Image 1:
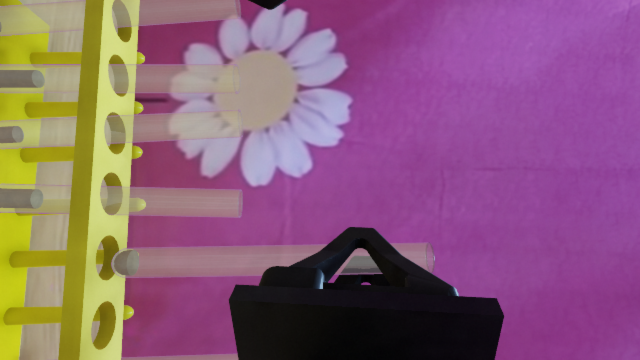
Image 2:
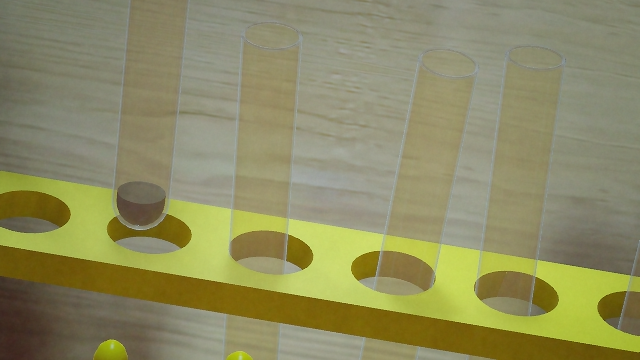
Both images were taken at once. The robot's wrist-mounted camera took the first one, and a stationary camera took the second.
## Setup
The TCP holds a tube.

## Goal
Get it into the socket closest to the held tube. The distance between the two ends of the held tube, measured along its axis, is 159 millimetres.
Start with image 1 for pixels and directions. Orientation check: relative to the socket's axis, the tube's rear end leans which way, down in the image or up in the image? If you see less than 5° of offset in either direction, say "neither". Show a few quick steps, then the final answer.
Leading end at (113, 263)
50 mm back along its center line: (211, 261)
If it were straight, that would be at (212, 260)
The difference has a component of 1.2 px down in the image
At about 2.02 px/mm, that's 1.2 / 2.02 = 0.6 mm
Its rear end leans asin(0.6 / 50) = 1° that way, so its leading end points up in the image
Answer: neither
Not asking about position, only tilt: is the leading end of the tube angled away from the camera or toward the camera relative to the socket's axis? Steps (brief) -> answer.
If it were straight, the tube would be seen about 63° from end-on
It's seen about 61° from end-on
Its rear end leans 63 - 61 = 2° toward the camera, so its leading end points away from the camera
Answer: away
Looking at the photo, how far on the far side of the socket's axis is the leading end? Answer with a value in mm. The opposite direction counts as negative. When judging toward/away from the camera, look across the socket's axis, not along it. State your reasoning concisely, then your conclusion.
Image 1: leading end at (113, 263), socket at (108, 257)
Image 2: leading end at (138, 226), socket at (149, 231)
Let g be the gap along the axis, d the offset away from image 1's camera, and s the offset downward in image 1
s ≈ 2.7 mm
In image 1 it looks 2.6 mm out along the axis: 0.89 g + 0.46 d = 2.6
In image 2 it looks 1.1 mm out along the axis: 0.86 g - 0.5 d + 0.08 s = 1.1
Solving: g = 2.0 mm, d = 1.7 mm
Answer: 1.7
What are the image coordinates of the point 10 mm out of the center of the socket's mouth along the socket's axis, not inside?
(128, 257)
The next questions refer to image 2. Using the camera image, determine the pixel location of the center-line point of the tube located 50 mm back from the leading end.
(154, 51)
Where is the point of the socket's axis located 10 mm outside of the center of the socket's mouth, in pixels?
(152, 198)
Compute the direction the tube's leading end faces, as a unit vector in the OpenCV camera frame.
[-0.11, 0.89, 0.45]
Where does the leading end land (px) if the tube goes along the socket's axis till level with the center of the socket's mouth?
(137, 233)
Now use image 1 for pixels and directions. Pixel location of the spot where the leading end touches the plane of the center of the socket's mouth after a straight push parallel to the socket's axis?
(109, 263)
